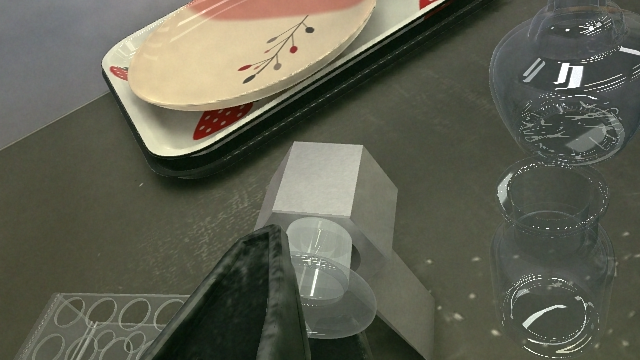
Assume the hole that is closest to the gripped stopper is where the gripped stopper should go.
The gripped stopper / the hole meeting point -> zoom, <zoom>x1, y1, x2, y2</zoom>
<zoom>200, 120, 390, 310</zoom>
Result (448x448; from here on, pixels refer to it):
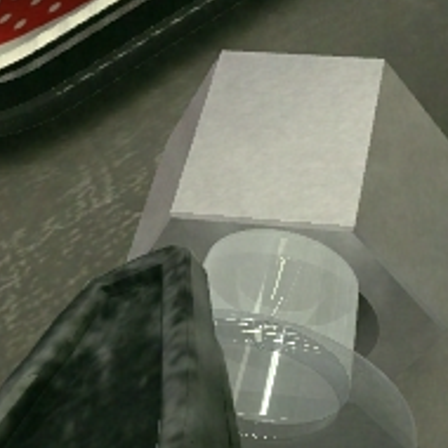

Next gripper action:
Move the gripped stopper 10.1 mm away from the camera. Then guide it straight in.

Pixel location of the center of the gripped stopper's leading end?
(281, 280)

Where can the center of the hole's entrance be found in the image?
(276, 317)

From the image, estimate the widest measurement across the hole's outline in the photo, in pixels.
207

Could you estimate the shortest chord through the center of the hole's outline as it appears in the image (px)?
116

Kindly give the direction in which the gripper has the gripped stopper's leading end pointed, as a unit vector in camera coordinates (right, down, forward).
[0.19, -0.71, 0.68]

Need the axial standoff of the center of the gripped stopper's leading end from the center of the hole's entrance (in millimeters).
1.0

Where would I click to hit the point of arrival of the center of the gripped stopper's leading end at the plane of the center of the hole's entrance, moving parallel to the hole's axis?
(282, 273)

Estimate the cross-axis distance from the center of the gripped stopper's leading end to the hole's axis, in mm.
10.1
